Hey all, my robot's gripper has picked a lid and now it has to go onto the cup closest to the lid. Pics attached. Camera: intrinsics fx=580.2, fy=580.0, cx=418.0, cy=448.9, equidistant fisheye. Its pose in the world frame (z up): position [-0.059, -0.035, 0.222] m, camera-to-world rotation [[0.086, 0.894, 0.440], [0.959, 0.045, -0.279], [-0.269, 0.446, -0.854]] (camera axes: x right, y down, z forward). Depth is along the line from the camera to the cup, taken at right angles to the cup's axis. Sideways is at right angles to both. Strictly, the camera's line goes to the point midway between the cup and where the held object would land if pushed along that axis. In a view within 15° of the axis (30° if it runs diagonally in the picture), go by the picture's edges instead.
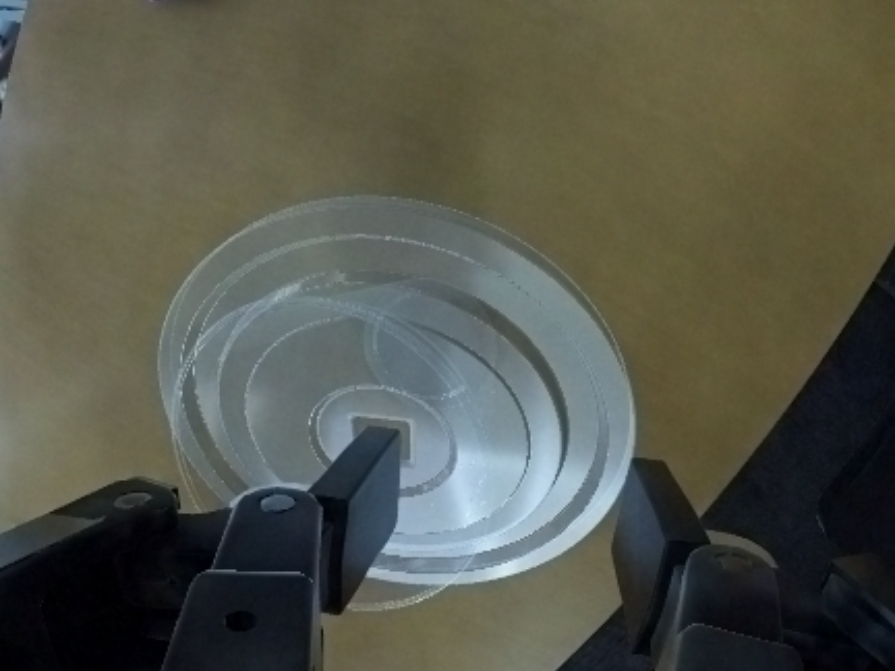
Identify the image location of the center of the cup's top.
(314, 474)
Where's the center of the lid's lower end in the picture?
(386, 428)
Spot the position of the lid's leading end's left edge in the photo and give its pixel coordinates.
(178, 306)
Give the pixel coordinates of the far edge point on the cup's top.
(244, 565)
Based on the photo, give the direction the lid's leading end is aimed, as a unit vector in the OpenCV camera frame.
[0.18, -0.68, 0.71]
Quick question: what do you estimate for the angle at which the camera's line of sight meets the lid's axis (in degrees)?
44
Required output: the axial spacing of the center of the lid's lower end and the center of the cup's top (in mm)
18.0
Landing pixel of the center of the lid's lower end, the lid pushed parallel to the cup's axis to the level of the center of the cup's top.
(411, 396)
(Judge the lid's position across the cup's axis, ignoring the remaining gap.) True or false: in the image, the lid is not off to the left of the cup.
True
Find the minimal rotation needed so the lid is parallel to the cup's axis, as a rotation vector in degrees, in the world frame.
[3, -17, 0]
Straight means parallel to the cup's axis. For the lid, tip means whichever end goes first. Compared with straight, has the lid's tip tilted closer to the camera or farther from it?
Closer to the camera.
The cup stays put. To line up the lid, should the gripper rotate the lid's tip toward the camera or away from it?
Rotate the tip 10° away from the camera.
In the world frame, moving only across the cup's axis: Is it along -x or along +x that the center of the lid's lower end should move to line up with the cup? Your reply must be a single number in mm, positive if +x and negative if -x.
+22.6
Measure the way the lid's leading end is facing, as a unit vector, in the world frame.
[-0.29, -0.06, -0.96]
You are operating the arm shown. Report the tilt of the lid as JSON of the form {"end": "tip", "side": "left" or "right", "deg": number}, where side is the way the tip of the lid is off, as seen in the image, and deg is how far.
{"end": "tip", "side": "left", "deg": 14}
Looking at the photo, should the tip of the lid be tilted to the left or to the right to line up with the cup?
To the right.
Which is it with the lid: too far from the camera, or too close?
Too close to the camera, 36.2 mm.
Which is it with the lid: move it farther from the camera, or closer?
Move it farther from the camera, 36.2 mm.
